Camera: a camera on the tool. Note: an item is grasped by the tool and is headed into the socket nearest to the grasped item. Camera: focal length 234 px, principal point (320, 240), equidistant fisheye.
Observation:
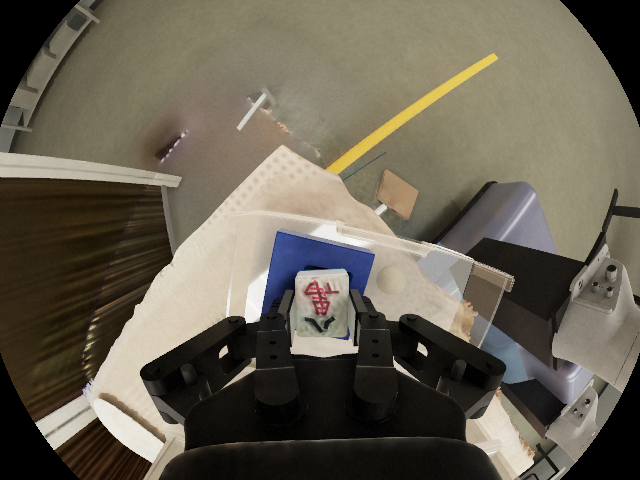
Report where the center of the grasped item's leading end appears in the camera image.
(321, 298)
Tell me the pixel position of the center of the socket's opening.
(322, 297)
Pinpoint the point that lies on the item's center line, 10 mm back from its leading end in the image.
(321, 302)
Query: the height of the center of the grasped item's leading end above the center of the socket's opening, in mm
1.8
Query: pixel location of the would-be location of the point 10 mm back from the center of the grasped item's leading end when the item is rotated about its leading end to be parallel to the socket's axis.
(321, 303)
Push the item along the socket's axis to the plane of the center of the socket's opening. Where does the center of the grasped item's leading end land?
(321, 297)
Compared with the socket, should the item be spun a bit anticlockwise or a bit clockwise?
clockwise
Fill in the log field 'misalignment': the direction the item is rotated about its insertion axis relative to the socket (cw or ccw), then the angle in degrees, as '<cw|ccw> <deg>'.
ccw 14
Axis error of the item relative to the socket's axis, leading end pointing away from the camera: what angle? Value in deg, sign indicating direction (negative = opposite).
3
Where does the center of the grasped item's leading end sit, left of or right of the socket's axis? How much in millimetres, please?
0.4 mm left
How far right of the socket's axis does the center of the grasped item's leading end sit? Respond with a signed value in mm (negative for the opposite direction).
-0.4
